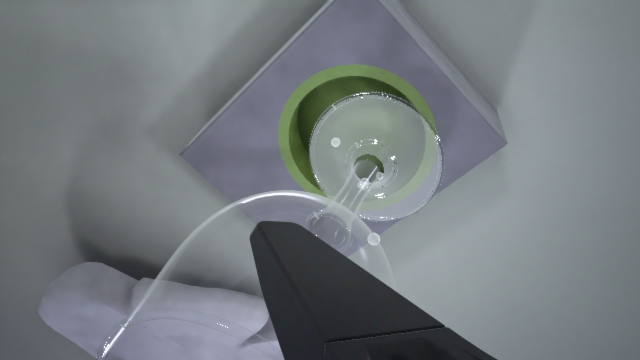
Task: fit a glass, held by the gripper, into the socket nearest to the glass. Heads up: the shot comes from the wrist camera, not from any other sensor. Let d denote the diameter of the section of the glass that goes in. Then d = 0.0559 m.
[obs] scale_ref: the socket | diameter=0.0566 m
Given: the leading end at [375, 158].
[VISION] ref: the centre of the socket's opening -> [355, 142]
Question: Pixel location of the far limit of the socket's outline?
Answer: [344, 200]

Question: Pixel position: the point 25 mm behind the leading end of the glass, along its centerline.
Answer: [359, 182]

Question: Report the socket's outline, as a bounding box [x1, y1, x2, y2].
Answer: [288, 75, 425, 201]

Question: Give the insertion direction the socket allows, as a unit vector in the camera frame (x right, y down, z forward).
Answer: [0.16, -0.47, 0.87]

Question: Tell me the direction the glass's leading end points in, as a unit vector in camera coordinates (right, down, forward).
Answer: [0.31, -0.38, 0.87]

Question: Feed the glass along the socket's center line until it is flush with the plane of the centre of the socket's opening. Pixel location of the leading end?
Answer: [375, 152]

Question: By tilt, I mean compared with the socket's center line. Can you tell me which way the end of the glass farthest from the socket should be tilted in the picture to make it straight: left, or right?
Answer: Right

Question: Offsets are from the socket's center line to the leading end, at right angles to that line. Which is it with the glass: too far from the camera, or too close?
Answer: Too far from the camera, 2.8 mm.

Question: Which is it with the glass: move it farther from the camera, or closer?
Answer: Move it closer to the camera, 2.8 mm.

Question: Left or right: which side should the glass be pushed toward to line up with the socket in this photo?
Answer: left

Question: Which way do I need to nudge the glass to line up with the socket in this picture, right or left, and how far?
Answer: Left, 9.0 mm

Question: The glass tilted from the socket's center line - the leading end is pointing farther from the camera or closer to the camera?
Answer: Farther

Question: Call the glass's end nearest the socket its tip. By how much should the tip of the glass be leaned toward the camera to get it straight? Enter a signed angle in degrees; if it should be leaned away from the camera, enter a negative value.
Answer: 3°

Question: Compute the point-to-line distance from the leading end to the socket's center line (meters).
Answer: 0.0094
